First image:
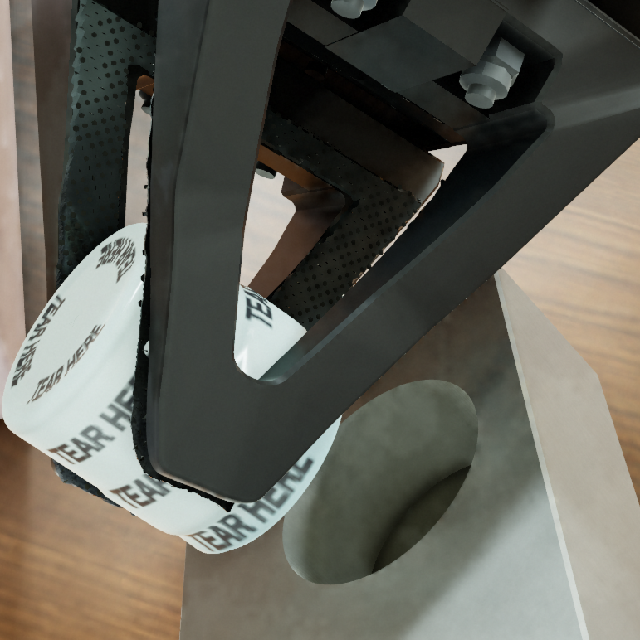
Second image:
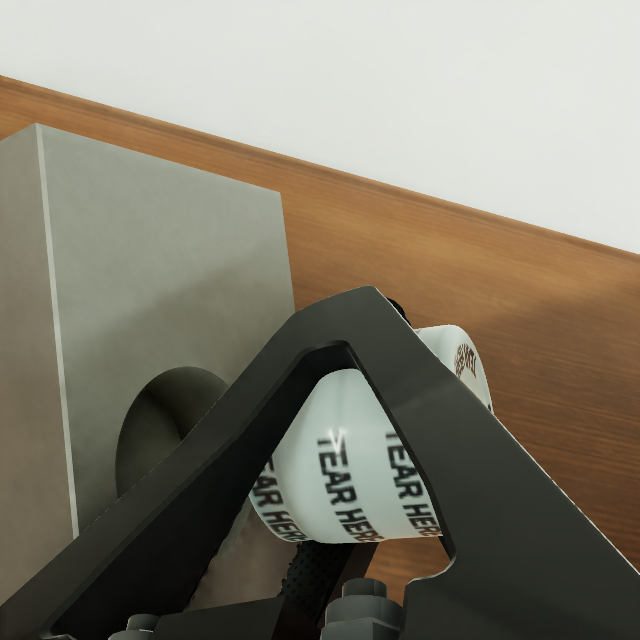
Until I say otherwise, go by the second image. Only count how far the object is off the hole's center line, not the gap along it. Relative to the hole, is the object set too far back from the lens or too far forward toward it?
Too far back from the lens, 7.0 mm.

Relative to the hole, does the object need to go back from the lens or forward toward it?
Forward toward the lens, 7.0 mm.

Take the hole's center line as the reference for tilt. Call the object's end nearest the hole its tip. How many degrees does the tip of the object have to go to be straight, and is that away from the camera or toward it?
8°, away from the camera

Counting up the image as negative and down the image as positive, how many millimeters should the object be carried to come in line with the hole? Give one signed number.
+2.5 mm
